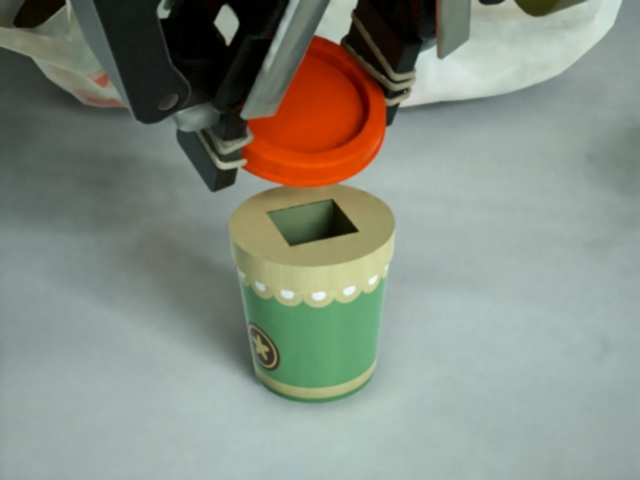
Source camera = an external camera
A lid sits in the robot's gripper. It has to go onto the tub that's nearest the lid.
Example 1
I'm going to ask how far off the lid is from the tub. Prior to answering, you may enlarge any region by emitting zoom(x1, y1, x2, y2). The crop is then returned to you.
zoom(210, 0, 520, 310)
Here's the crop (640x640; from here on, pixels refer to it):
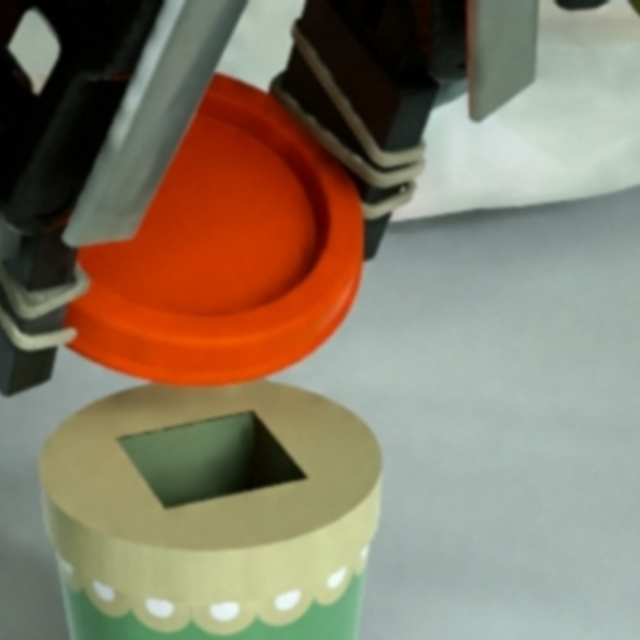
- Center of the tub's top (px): (210, 458)
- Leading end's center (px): (173, 232)
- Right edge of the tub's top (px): (382, 453)
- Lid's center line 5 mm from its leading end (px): (180, 208)
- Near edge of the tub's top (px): (214, 551)
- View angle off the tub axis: 59.7 degrees
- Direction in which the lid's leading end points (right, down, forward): [-0.20, 0.56, 0.81]
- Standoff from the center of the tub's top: 27 mm
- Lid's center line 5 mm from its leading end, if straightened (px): (172, 198)
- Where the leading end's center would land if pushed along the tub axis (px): (179, 408)

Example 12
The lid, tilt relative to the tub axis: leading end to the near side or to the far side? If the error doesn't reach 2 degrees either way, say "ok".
Far side

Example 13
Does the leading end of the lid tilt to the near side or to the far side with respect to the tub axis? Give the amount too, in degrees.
24.5 degrees to the far side

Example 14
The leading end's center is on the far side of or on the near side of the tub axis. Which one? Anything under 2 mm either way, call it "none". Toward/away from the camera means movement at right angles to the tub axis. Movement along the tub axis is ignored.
Far side

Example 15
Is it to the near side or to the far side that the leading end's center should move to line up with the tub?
Near side

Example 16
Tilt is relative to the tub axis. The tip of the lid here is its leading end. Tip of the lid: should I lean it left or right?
Right.

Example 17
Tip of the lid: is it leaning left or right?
Left.

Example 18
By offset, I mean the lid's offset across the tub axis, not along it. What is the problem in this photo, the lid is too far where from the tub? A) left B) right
A

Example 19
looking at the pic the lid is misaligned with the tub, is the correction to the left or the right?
to the right
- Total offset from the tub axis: 15 mm
